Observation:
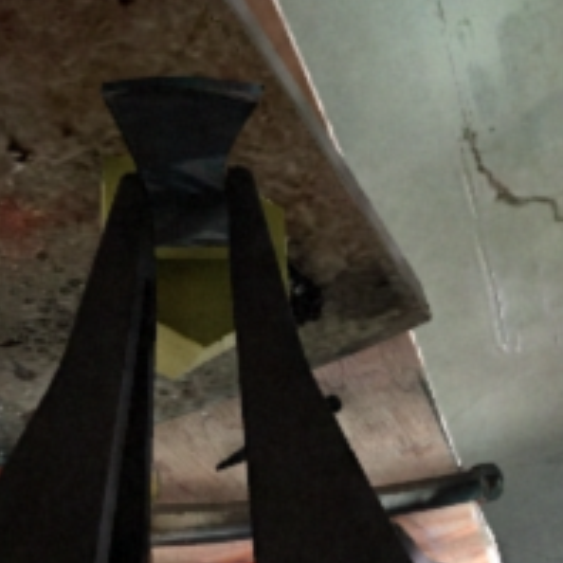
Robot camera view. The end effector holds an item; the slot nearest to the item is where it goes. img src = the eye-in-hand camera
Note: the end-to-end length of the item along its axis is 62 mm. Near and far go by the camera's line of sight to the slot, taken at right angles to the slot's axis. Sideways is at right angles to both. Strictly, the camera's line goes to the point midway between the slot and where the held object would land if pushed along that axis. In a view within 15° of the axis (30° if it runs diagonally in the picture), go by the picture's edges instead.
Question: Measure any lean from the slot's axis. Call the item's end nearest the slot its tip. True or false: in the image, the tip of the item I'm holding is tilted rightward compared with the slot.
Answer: True
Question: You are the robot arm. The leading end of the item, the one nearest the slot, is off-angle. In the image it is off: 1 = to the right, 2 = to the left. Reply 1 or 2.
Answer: 1
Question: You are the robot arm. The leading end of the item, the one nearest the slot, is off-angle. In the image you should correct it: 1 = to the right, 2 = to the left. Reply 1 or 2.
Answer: 2
